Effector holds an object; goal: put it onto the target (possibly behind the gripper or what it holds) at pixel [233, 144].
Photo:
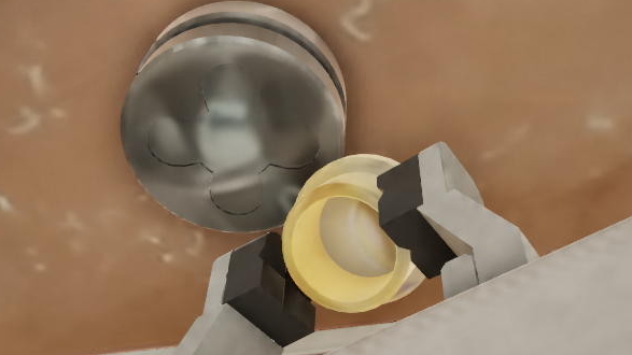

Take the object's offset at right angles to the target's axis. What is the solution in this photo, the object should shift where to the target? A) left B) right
A
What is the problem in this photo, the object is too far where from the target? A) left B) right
B
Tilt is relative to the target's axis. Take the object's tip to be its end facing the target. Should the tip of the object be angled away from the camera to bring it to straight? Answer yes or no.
no
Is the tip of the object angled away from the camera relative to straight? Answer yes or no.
yes
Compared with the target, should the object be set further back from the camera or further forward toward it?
Further forward
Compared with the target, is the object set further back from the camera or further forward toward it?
Further back
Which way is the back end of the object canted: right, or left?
It's canted left.
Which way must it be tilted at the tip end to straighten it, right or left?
left
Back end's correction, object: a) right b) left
a
